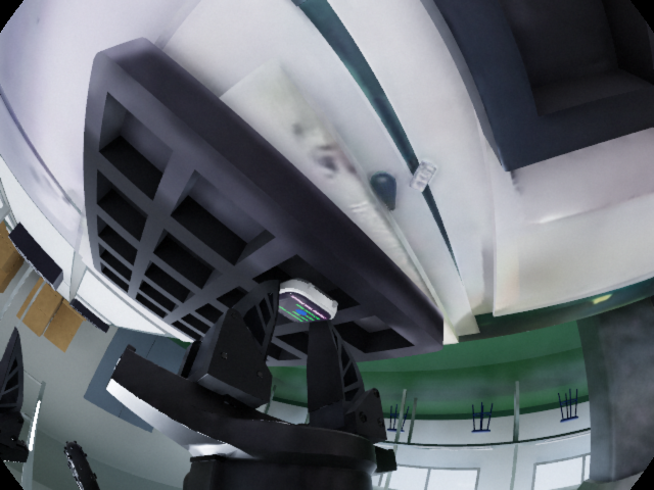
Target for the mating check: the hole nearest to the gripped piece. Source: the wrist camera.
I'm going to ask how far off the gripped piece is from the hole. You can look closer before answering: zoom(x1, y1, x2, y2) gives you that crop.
zoom(210, 190, 400, 380)
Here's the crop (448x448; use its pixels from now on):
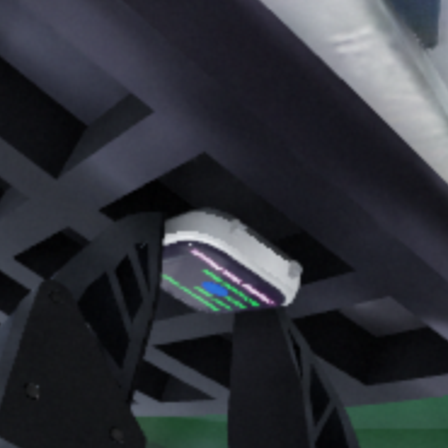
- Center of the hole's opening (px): [221, 240]
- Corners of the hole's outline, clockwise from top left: [96, 209], [204, 150], [357, 270], [233, 303]
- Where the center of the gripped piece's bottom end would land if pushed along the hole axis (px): [222, 234]
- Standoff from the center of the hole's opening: 4 mm

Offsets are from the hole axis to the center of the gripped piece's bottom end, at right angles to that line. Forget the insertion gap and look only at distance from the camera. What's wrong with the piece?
Too close to the camera.

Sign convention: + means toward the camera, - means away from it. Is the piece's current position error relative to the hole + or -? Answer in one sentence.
The error is +.

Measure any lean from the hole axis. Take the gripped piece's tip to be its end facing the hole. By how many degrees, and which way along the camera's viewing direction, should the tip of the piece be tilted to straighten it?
5° away from the camera

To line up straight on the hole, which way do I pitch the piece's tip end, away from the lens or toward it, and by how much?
Away from the lens, 5°
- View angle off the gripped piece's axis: 66°
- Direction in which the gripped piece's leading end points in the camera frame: [0.31, -0.75, 0.58]
